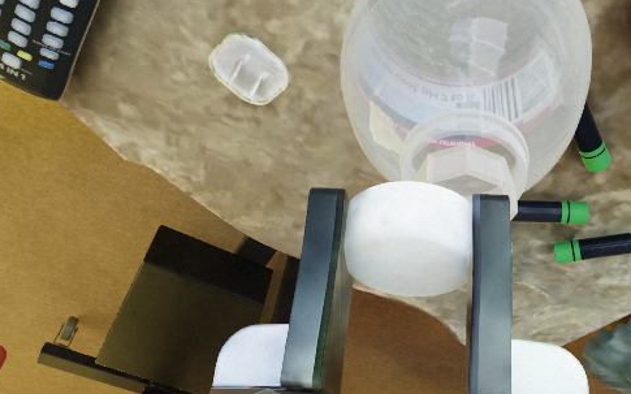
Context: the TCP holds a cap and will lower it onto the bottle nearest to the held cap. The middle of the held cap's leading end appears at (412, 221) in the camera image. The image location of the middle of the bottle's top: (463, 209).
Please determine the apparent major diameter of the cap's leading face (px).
135 px
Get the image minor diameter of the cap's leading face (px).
74 px
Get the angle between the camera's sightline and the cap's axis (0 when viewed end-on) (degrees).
57°
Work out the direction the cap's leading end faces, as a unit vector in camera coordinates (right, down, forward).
[0.08, -0.83, 0.55]
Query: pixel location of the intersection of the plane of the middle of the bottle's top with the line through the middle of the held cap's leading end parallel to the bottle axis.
(412, 210)
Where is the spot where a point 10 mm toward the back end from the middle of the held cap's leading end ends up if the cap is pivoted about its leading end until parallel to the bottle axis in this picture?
(408, 259)
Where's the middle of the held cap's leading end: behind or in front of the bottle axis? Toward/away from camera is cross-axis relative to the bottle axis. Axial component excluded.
Behind
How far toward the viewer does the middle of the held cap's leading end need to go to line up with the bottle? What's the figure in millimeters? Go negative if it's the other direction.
0.9
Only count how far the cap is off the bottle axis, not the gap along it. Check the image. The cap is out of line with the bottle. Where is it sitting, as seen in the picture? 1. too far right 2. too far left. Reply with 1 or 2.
2
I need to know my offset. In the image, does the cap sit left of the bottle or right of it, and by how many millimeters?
Left of it, 10.2 mm
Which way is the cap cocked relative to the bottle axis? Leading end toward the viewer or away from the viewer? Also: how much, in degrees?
Toward, 11°
